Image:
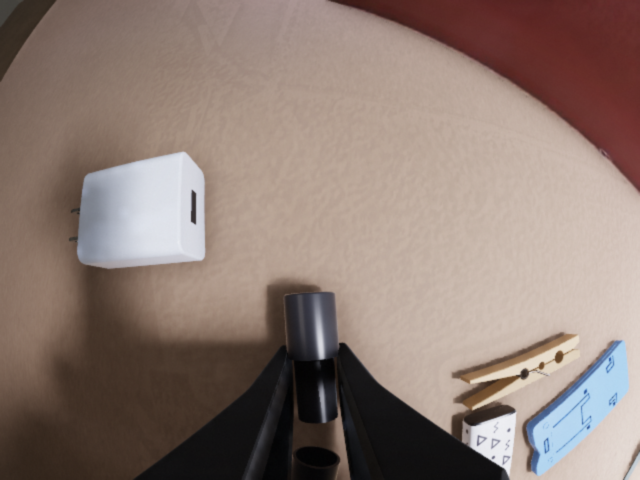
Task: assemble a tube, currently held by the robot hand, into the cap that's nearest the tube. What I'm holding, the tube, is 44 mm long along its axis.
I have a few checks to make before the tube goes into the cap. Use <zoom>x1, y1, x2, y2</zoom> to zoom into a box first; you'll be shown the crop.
<zoom>180, 220, 440, 480</zoom>
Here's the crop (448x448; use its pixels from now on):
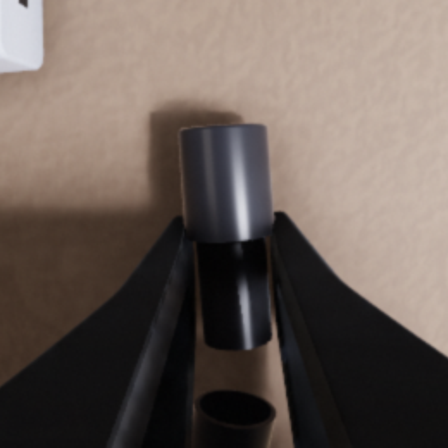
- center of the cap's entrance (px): (235, 407)
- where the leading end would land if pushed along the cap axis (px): (225, 411)
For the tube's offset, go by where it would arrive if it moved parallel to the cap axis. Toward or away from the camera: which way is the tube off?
Toward the camera
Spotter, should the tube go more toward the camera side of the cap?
No
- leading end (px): (238, 338)
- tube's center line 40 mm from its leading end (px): (224, 145)
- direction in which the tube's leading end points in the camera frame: [0.07, 0.97, -0.22]
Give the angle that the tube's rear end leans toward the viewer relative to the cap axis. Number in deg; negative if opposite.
-1
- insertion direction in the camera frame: [-0.15, 0.97, -0.18]
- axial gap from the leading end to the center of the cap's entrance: 18.1 mm
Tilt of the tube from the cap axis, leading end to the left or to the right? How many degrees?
right, 13°
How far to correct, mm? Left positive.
-2.0 mm
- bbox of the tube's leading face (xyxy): [204, 327, 272, 350]
